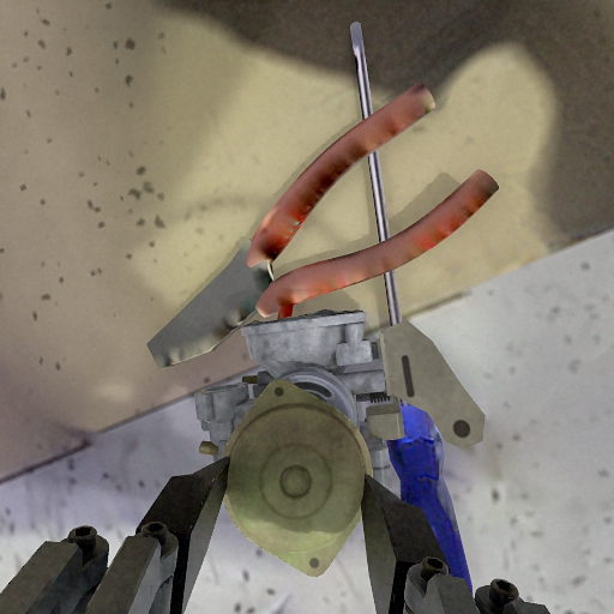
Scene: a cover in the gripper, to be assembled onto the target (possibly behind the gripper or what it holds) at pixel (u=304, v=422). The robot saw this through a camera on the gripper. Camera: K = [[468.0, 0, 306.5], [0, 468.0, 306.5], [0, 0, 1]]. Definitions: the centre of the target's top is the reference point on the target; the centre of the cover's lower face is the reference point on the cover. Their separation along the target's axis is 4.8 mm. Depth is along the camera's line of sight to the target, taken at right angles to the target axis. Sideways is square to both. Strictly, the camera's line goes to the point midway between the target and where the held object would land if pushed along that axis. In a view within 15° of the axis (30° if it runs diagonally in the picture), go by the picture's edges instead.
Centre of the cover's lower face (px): (296, 474)
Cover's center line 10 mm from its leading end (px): (295, 480)
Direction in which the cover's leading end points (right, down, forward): [-0.01, 0.16, 0.99]
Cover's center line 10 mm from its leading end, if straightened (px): (292, 484)
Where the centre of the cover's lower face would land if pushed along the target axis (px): (298, 469)
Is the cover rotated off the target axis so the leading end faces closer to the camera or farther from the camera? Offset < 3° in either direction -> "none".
Farther
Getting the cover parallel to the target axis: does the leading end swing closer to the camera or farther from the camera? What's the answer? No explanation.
Closer
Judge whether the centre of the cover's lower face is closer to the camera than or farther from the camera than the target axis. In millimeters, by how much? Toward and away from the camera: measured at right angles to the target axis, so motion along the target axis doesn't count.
Farther, 16 mm
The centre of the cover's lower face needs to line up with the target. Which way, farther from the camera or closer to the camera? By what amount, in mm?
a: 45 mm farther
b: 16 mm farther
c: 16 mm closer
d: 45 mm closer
c
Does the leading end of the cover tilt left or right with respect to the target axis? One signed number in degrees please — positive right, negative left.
-3
